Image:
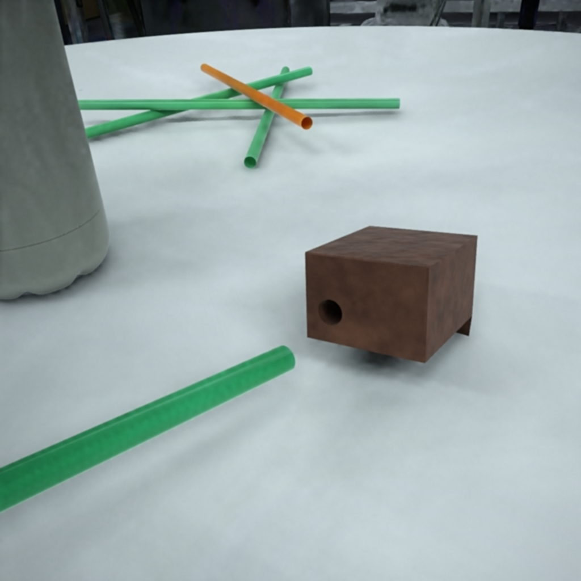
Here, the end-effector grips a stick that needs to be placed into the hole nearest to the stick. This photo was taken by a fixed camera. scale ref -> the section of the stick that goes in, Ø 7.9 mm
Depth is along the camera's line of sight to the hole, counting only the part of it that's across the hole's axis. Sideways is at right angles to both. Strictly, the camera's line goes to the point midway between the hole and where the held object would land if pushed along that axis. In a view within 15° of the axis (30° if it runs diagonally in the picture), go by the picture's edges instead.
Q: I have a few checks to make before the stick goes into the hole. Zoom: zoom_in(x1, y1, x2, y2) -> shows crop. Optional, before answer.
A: zoom_in(220, 240, 400, 420)
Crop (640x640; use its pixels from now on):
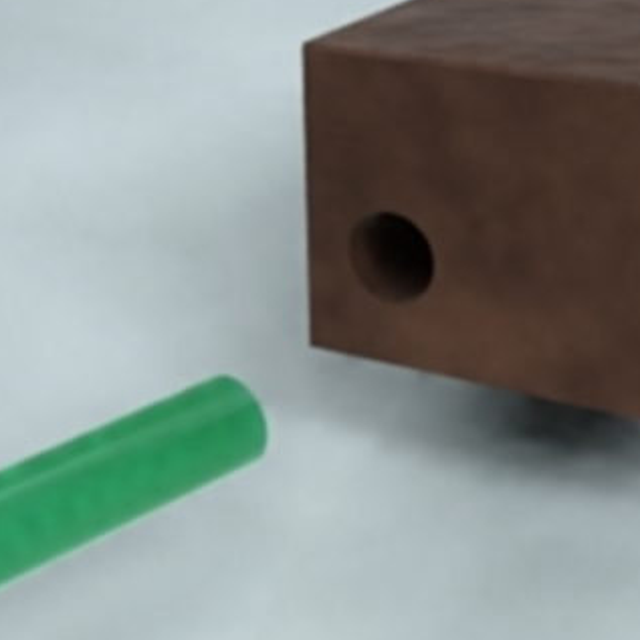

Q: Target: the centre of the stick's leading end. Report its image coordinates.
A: (231, 421)

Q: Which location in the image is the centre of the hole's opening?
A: (390, 257)

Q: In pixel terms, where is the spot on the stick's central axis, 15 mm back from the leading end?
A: (96, 484)

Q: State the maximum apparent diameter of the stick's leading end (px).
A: 97

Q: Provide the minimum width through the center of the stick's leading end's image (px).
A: 63

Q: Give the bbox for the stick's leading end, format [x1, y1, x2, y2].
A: [196, 375, 267, 466]

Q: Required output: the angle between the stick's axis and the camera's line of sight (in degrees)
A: 49

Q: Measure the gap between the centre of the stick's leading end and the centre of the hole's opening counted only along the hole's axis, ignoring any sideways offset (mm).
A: 24

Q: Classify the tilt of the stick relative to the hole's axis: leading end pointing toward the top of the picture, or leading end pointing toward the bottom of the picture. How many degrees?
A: 6° down

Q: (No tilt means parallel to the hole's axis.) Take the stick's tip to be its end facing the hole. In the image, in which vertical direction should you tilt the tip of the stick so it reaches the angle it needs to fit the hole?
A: Up

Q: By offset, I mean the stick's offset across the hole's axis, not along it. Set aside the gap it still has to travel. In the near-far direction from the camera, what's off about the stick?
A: It's too far from the camera.

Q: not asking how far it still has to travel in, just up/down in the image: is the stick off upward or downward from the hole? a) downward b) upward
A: a

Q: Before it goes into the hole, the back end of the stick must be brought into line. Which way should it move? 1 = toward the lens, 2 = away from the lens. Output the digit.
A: 1

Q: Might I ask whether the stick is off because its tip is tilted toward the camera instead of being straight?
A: Yes
